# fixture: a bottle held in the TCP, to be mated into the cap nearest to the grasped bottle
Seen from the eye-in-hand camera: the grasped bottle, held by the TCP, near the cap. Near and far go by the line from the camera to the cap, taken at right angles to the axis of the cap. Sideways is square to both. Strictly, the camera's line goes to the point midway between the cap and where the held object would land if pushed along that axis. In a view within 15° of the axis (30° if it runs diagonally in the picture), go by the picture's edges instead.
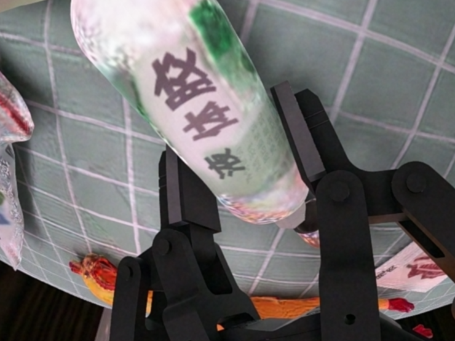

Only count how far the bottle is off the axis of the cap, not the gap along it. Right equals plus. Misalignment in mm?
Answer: -7 mm
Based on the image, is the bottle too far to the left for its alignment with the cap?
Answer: Yes
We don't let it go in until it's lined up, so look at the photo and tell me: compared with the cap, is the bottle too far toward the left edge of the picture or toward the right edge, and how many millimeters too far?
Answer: Toward the left edge, 7 mm
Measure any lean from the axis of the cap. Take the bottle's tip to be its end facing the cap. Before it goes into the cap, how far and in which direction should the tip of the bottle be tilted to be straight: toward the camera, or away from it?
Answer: 9° toward the camera
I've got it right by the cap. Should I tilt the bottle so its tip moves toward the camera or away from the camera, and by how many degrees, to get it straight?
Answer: Tip toward the camera, 9°
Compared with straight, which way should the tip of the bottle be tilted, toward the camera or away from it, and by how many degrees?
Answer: Toward the camera, 9°
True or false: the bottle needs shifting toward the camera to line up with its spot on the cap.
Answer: False
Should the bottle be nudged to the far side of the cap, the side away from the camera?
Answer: Yes
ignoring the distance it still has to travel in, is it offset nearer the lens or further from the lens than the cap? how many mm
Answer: nearer the lens, 2 mm
